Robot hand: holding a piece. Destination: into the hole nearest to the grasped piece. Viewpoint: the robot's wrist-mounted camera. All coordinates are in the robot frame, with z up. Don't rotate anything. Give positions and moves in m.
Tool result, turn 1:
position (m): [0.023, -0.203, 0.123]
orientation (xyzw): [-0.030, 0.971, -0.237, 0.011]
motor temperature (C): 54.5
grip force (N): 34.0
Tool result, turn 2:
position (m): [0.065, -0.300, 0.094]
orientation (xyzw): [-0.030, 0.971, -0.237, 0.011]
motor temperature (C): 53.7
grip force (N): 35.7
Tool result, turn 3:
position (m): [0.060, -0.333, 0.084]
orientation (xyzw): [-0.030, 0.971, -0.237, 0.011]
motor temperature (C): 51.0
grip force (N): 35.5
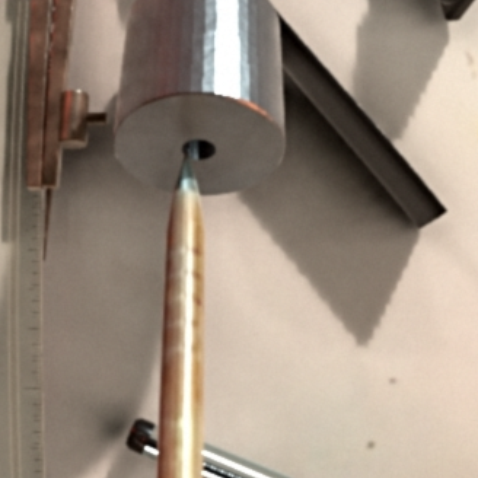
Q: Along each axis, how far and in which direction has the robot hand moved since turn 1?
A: [0.037, -0.130, -0.039]
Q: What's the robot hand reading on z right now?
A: 0.084
